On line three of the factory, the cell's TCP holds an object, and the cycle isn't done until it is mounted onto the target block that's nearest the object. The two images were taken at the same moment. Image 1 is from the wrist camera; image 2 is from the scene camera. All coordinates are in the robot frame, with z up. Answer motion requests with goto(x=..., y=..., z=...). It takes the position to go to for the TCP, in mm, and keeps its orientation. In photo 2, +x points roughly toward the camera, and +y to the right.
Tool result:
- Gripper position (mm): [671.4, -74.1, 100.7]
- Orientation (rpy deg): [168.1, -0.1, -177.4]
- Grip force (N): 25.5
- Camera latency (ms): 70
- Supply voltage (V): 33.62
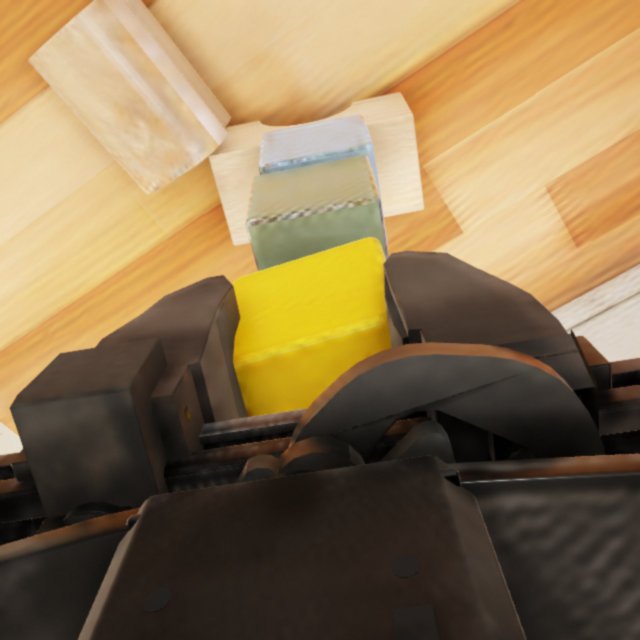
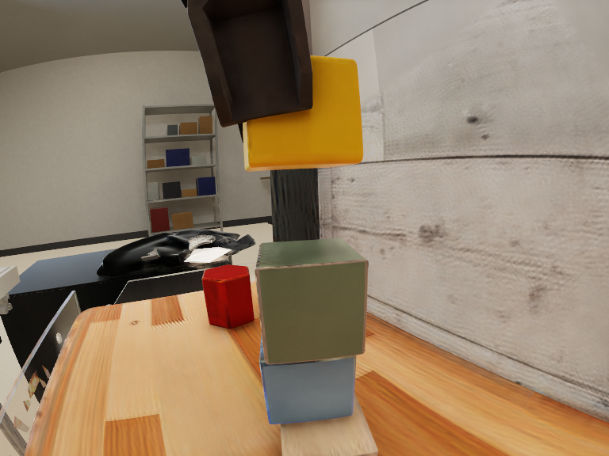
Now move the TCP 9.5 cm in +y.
goto(x=671.4, y=20.9, z=100.7)

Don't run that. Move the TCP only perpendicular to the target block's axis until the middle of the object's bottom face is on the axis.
goto(x=671.1, y=-72.4, z=100.7)
